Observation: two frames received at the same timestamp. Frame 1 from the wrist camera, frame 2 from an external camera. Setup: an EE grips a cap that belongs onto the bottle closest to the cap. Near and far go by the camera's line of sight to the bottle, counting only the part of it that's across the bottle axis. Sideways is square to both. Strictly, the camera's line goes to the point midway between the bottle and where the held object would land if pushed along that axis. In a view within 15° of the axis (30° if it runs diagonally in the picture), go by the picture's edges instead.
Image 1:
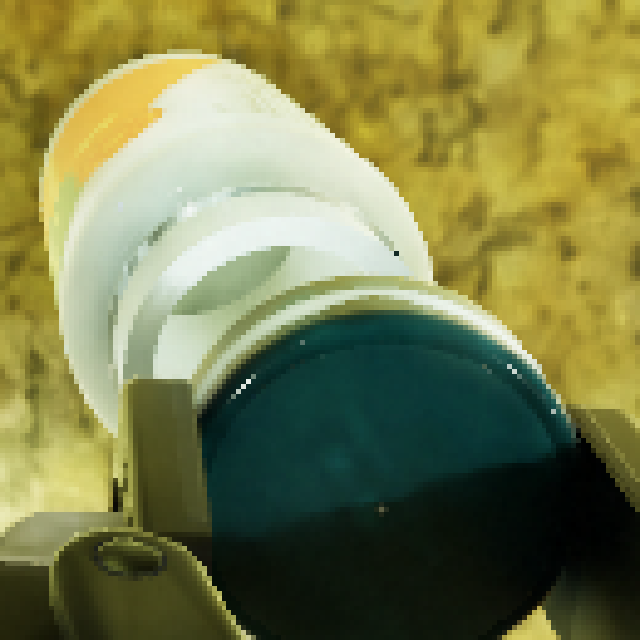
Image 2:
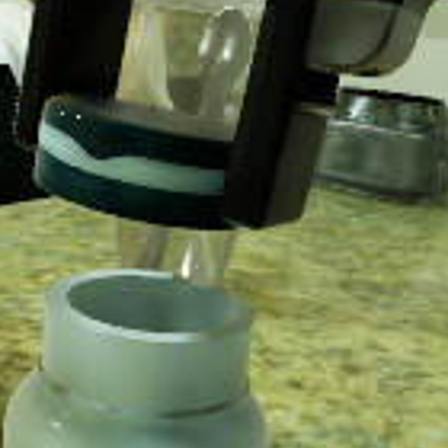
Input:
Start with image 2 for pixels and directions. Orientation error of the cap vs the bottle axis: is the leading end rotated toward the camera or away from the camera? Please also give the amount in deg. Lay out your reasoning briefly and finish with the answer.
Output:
If it were straight, the cap would be seen about 79° from end-on
It's seen about 78° from end-on
Its back end leans 79 - 78 = 1° toward the camera, so its leading end points away from the camera
Answer: away, 1°
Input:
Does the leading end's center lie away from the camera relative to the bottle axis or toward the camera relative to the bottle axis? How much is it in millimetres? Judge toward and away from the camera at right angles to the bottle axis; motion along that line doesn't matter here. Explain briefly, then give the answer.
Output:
Image 2: leading end at (144, 196), bottle at (151, 300)
Image 1: leading end at (360, 449), bottle at (282, 371)
Let g be the gap along the axis, d the offset away from image 2's camera, and s the offset to the right in image 2
s ≈ -3.4 mm
In image 2 it looks 18.7 mm out along the axis: 0.94 g + 0.33 d = 18.7
In image 1 it looks 11.2 mm out along the axis: 0.37 g + 0.93 d = 11.2
Solving: g = 18.2 mm, d = 4.8 mm
Answer: away, 4.8 mm
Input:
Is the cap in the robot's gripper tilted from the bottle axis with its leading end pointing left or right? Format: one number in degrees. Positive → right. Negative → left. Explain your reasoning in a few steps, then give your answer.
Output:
Leading end at (144, 196)
10 mm back along its center line: (155, 142)
If it were straight, that would be at (151, 141)
The difference has a component of 4.7 px right
At about 5.62 px/mm, that's 4.7 / 5.62 = 0.8 mm
Its back end leans asin(0.8 / 10) = 5° that way, so its leading end points left
Answer: -5
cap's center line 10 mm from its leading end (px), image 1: (374, 489)
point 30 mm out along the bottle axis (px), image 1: (336, 471)
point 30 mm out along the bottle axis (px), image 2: (170, 136)
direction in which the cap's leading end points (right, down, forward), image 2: [-0.20, 0.94, 0.29]
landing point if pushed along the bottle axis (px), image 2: (134, 290)
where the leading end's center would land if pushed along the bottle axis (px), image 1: (325, 391)
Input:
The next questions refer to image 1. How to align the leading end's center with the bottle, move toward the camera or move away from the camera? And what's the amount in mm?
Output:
toward, 4.8 mm
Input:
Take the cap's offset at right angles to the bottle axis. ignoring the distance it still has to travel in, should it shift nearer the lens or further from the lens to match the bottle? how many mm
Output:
nearer the lens, 4.8 mm
